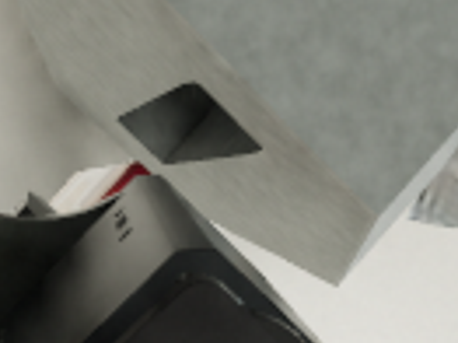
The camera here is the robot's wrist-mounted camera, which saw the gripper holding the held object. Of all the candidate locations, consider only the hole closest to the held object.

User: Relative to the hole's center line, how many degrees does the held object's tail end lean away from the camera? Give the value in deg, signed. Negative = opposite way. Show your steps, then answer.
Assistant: If it were straight, the held object would be seen about 81° from end-on
It's seen about 80° from end-on
Its tail end leans 81 - 80 = 1° nearer to the camera, so its leading end points further from the camera
So: -1
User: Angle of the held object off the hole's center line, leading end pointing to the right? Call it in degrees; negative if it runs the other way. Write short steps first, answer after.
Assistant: Leading end at (124, 185)
10 mm back along its center line: (100, 212)
If it were straight, that would be at (100, 212)
The difference has a component of 0.3 px to the left
At about 3.61 px/mm, that's 0.3 / 3.61 = 0.1 mm
Its tail end leans asin(0.1 / 10) = 1° that way, so its leading end points to the right
So: +1
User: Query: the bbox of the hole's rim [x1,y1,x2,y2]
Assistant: [114, 77, 267, 166]
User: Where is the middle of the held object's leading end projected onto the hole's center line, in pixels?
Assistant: (128, 185)
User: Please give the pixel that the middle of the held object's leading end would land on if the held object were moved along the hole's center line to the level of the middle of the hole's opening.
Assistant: (170, 133)
